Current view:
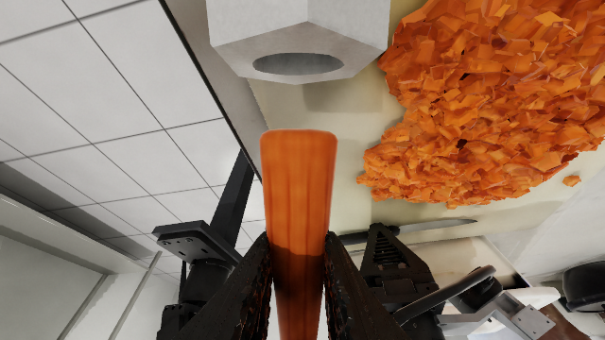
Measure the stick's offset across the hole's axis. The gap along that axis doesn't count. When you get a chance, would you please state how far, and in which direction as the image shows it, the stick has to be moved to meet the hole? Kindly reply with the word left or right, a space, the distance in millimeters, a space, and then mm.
right 0.7 mm
